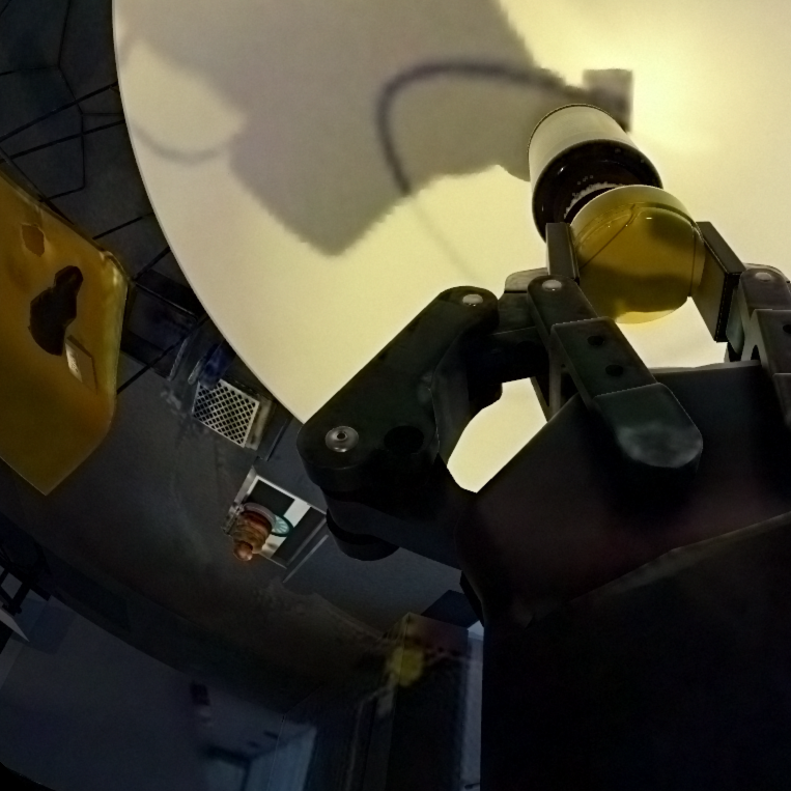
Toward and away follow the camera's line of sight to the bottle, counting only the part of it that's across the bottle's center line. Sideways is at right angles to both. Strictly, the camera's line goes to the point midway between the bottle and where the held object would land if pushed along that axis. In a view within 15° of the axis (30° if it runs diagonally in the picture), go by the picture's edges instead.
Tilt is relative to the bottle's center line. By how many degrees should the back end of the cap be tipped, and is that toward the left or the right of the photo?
3°, toward the right.
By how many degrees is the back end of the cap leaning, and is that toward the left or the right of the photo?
3°, toward the left.
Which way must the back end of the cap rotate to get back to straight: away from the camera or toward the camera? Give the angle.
Toward the camera, 9°
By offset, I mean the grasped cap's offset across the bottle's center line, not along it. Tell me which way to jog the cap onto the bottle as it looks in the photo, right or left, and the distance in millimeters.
Left, 5 millimeters
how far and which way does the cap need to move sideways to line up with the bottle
5 mm left
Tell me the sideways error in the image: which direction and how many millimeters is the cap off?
Right, 5 mm
